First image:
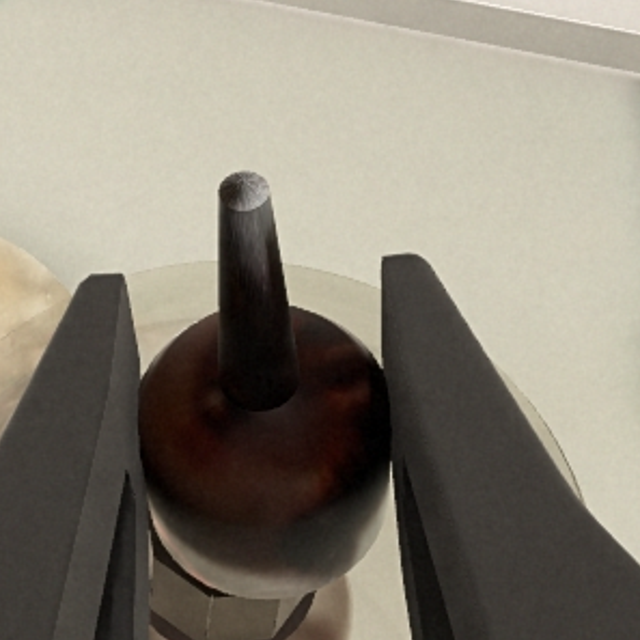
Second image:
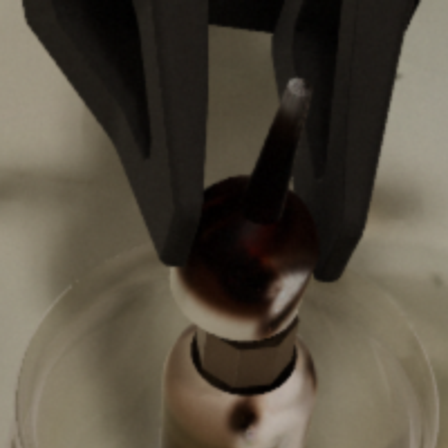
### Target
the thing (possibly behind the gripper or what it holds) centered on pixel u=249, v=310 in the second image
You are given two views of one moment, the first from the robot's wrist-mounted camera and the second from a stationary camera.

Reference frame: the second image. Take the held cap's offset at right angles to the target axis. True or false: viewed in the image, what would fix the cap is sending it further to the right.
True

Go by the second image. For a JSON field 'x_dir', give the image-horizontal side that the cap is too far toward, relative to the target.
left

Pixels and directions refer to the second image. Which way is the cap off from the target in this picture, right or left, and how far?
Left, 2.8 mm

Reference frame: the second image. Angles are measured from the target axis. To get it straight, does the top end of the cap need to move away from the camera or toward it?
Toward

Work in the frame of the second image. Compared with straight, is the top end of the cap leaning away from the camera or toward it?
Away

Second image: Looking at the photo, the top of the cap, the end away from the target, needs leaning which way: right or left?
left
